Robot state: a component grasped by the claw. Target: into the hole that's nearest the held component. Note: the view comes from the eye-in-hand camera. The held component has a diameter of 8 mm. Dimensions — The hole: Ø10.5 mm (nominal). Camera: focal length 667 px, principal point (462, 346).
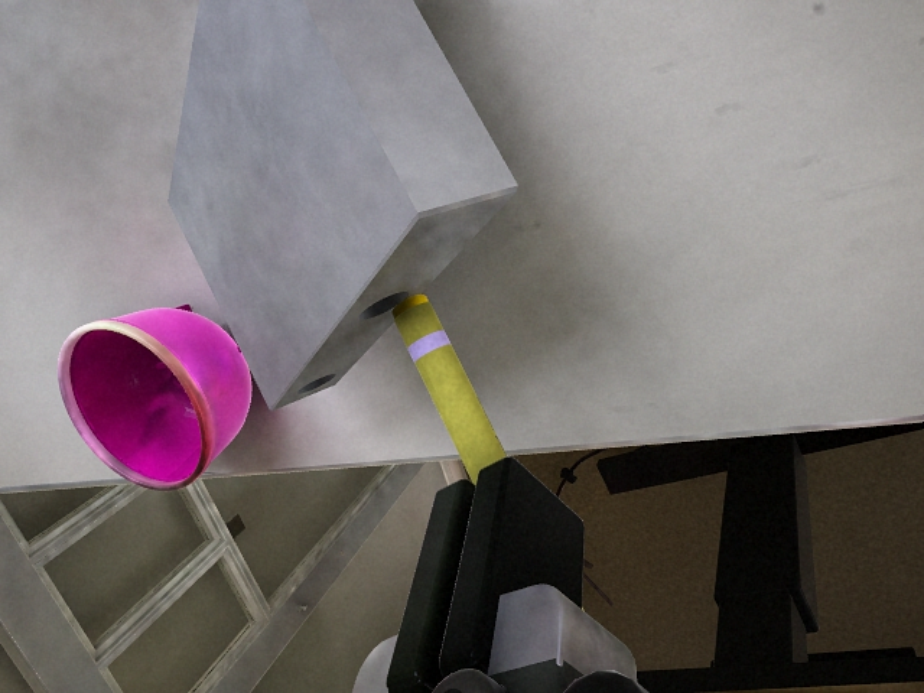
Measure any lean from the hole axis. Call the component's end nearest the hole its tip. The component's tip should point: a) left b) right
a

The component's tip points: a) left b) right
b

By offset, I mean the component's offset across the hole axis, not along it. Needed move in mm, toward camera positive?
4.9 mm

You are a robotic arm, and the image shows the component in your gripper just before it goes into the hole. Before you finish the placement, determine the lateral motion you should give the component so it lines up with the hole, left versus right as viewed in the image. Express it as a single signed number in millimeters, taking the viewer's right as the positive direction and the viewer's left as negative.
-4.3 mm

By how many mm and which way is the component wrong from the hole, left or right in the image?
4.3 mm right
